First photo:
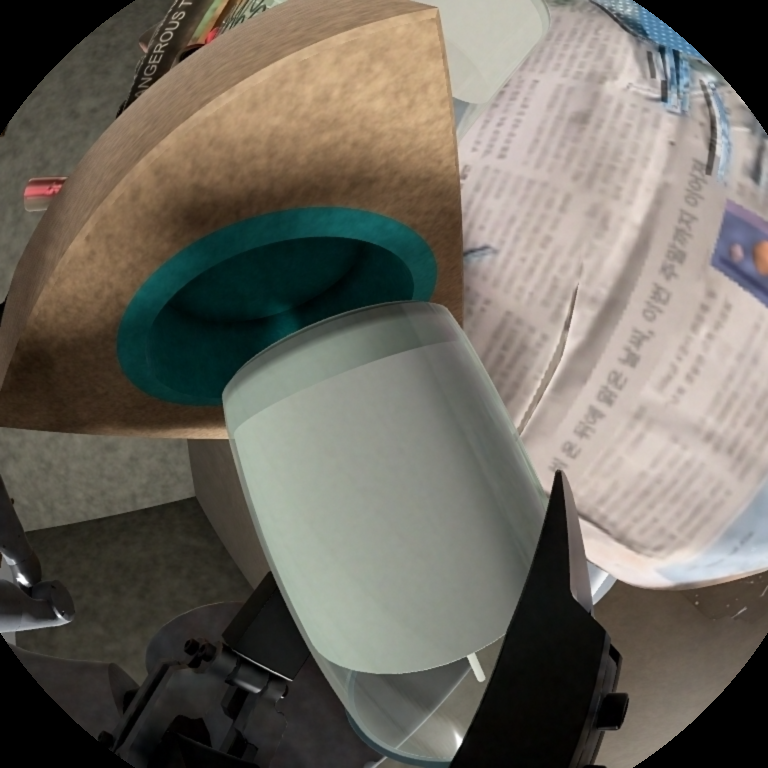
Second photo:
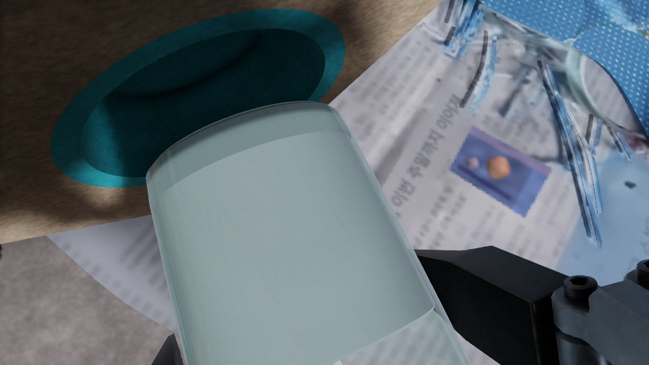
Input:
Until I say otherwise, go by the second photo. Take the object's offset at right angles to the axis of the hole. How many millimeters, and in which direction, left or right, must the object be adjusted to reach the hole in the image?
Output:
4 mm, left
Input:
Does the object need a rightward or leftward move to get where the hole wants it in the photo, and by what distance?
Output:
Leftward, 4 mm
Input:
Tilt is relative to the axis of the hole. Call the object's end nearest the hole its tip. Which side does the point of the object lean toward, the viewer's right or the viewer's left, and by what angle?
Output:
The viewer's right, 5.2°
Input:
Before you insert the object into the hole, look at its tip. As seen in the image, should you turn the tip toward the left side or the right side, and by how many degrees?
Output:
The left side, 5.2 degrees
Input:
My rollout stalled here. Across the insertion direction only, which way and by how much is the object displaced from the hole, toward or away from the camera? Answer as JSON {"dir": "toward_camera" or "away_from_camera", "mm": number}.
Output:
{"dir": "away_from_camera", "mm": 9}
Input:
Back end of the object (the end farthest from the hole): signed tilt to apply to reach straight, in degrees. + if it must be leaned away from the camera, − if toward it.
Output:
-3.3°
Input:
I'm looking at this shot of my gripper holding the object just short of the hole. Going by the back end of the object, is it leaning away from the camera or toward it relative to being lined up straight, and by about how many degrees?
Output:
Away from the camera, 3.3°
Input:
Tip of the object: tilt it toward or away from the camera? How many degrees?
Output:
Away, 3.3°
